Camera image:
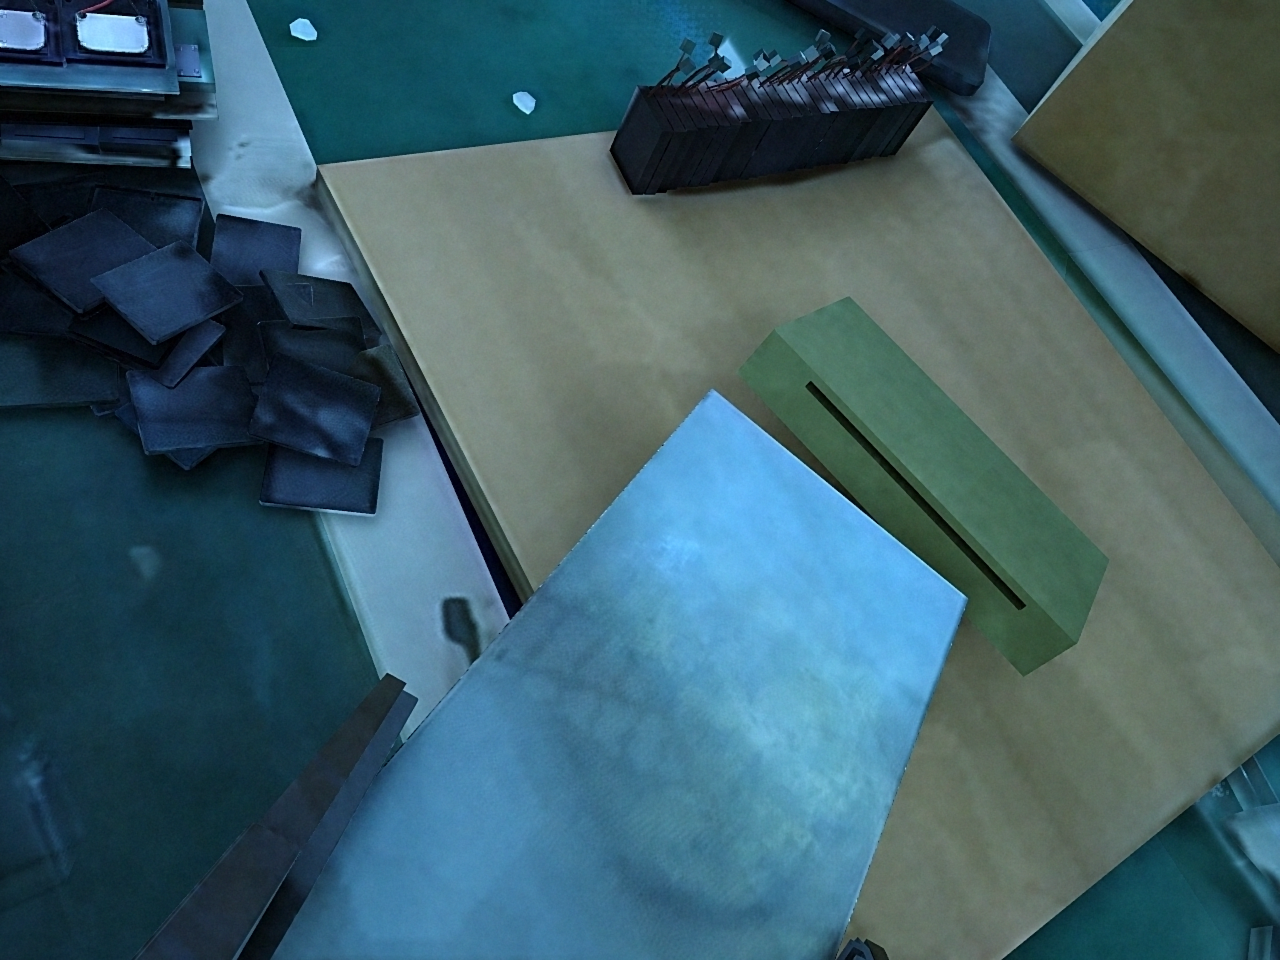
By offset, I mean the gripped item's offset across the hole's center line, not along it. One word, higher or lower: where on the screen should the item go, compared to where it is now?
lower
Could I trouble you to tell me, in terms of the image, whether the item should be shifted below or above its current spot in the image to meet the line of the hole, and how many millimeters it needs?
Below, 8.4 mm
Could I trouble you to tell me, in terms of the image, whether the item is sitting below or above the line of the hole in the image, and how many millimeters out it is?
Above, 8.4 mm
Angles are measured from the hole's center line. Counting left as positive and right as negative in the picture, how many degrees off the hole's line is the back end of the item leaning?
-3°
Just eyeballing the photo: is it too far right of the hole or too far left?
It's too far left.
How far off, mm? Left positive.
9.3 mm
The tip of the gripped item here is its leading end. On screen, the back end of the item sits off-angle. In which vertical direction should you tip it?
Up
